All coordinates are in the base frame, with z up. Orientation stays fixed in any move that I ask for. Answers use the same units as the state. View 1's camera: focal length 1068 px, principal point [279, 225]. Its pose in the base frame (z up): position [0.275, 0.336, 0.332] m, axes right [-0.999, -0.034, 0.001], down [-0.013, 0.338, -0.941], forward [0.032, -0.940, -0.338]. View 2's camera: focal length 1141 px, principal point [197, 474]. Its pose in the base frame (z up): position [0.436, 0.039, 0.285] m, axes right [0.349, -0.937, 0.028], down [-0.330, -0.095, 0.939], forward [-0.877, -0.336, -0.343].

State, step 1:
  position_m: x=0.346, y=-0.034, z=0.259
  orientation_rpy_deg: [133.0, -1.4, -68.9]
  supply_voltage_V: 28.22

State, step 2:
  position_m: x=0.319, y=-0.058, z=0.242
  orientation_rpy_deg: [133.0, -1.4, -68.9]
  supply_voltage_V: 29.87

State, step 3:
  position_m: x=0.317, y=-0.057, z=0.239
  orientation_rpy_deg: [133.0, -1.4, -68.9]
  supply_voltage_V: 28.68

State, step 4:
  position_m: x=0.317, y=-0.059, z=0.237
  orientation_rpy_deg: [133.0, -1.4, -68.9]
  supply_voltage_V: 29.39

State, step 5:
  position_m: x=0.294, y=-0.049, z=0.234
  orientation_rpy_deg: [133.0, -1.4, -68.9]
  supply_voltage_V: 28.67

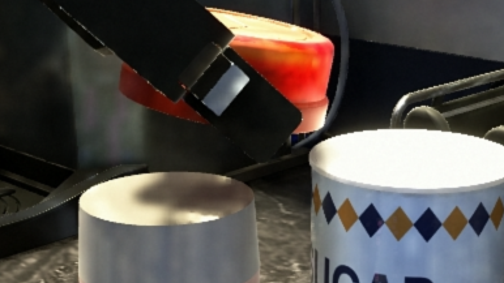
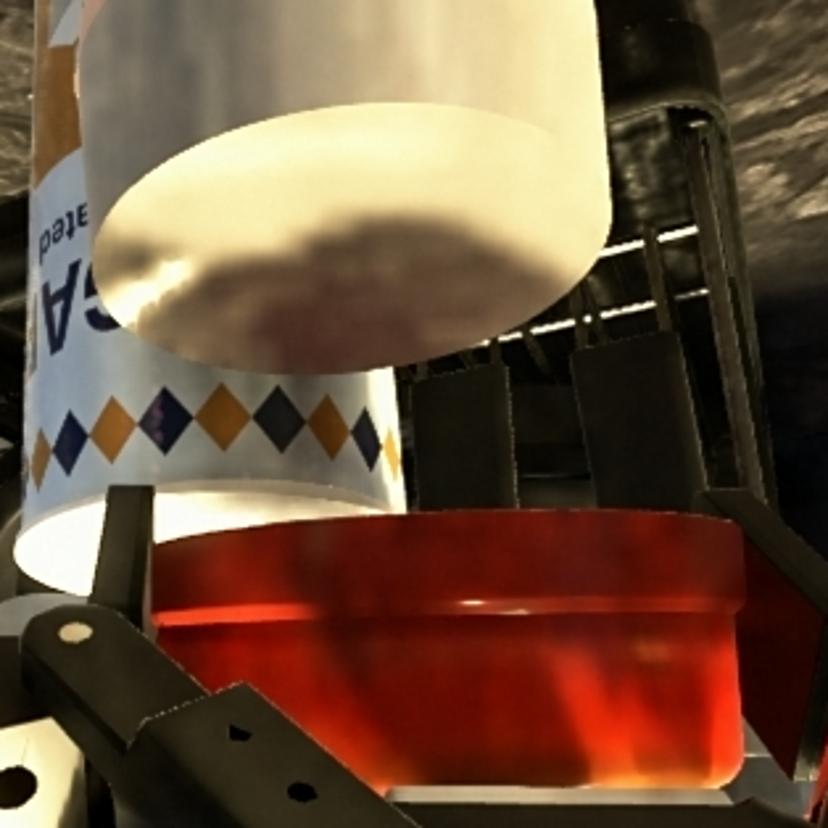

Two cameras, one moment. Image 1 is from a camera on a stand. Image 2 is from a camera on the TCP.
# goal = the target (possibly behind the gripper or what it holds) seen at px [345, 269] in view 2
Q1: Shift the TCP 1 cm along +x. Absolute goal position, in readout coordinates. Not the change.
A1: x=0.304, y=-0.049, z=0.234

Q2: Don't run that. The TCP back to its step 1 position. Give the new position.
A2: x=0.346, y=-0.034, z=0.259

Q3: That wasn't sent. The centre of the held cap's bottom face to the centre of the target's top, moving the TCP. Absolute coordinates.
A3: x=0.312, y=-0.029, z=0.206
